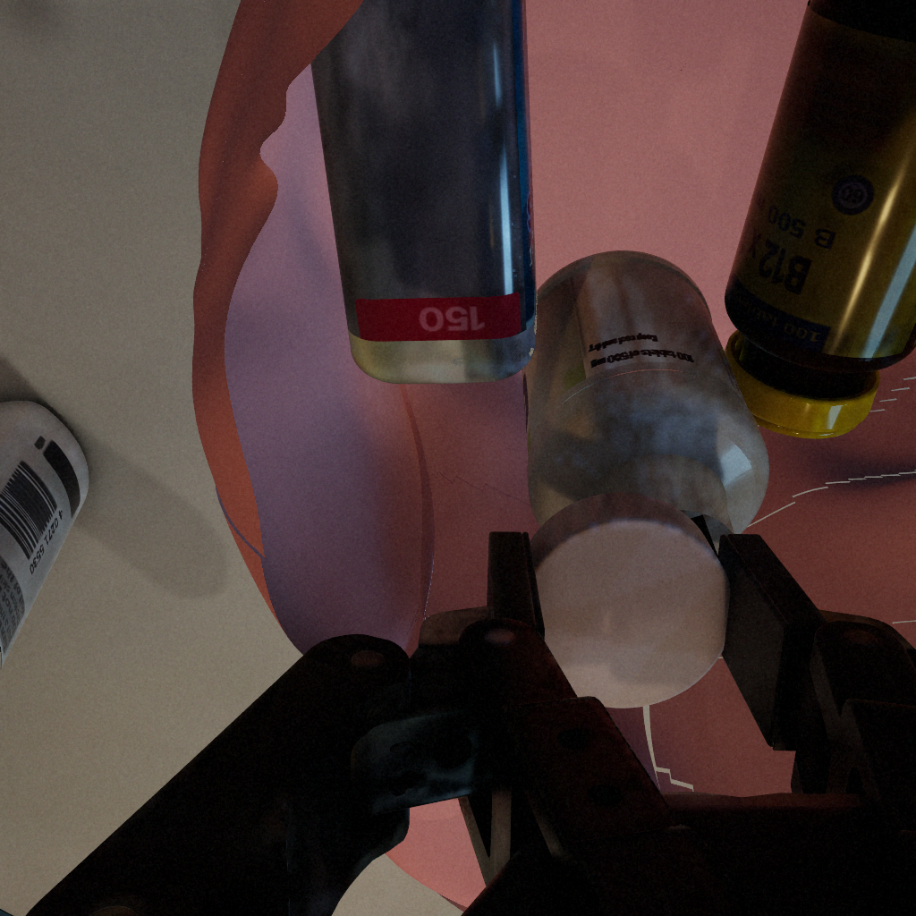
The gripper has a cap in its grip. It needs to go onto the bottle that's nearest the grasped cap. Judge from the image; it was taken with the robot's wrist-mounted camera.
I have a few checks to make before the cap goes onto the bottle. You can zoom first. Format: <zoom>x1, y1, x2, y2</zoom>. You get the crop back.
<zoom>380, 340, 790, 750</zoom>
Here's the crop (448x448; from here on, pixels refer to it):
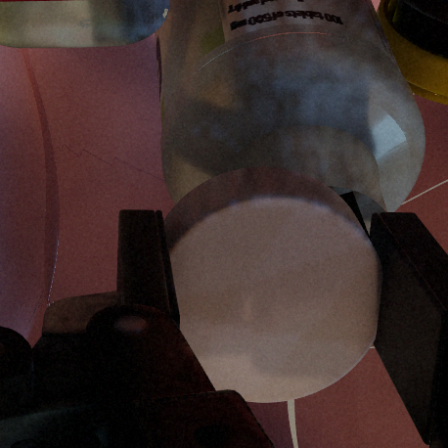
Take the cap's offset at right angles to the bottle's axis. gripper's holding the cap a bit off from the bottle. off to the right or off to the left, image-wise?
to the left
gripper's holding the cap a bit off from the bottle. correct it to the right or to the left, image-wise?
to the right
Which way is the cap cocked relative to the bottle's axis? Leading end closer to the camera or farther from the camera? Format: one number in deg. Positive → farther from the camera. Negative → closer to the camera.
20
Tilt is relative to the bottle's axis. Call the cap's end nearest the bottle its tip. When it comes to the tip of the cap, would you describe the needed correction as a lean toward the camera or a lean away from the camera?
Toward
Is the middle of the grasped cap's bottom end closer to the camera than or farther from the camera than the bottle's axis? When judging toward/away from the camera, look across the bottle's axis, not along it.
closer
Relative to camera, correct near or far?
Far
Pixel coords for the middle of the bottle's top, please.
[312, 244]
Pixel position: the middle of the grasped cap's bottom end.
[258, 268]
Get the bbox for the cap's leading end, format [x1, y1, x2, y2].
[150, 166, 367, 363]
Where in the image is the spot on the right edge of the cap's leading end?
[366, 245]
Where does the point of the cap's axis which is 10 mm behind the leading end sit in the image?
[266, 295]
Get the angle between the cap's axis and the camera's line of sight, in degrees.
27°
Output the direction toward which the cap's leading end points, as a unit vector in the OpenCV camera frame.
[0.03, -0.31, 0.95]
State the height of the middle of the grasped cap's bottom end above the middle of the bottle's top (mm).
12 mm
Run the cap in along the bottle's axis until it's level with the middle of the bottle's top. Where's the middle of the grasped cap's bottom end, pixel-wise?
[250, 222]
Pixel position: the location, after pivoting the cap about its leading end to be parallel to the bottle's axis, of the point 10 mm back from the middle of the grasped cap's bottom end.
[265, 311]
